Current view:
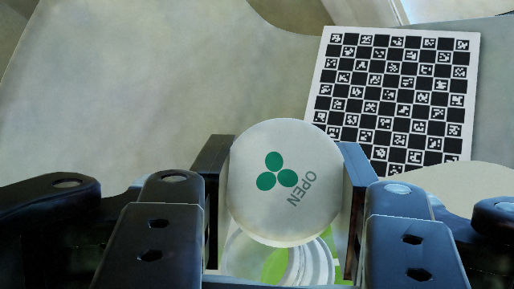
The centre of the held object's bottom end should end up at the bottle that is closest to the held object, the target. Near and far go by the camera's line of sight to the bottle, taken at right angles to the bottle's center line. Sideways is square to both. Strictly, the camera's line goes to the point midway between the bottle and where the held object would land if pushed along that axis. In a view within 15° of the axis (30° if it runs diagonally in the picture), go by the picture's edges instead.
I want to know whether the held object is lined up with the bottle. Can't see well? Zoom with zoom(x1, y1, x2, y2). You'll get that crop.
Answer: zoom(170, 19, 440, 289)
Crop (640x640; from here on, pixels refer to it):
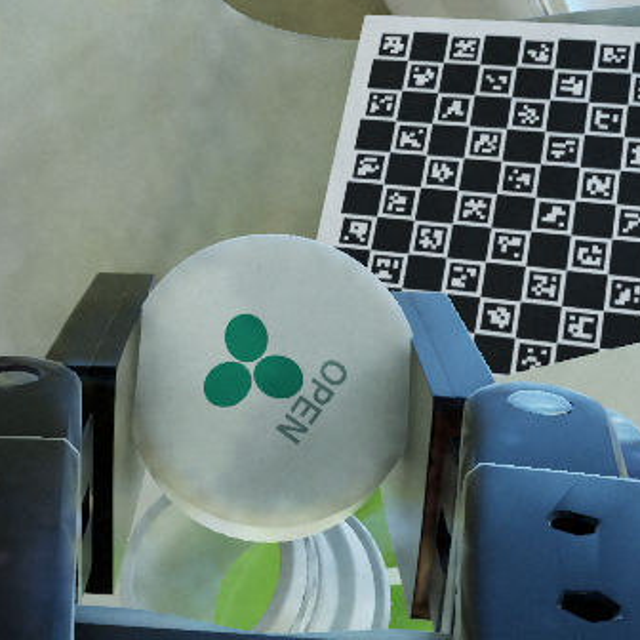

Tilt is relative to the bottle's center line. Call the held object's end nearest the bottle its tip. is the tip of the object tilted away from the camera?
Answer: yes

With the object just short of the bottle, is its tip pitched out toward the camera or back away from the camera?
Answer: Back away from the camera

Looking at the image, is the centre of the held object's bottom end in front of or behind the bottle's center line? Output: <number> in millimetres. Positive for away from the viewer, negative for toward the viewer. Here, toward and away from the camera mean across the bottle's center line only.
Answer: -6.2

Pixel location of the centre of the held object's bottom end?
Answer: (267, 406)

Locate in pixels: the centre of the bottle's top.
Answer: (203, 568)

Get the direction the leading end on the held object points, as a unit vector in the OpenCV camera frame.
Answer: [0.03, 0.28, 0.96]

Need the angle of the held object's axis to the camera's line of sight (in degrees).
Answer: 11°

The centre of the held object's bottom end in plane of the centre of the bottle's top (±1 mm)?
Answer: No

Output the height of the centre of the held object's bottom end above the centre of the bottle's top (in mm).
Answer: 16.6 mm

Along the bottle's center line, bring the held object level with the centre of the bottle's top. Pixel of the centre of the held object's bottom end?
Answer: (327, 455)

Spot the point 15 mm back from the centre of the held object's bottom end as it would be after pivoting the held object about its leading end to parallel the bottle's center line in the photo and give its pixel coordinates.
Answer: (202, 354)
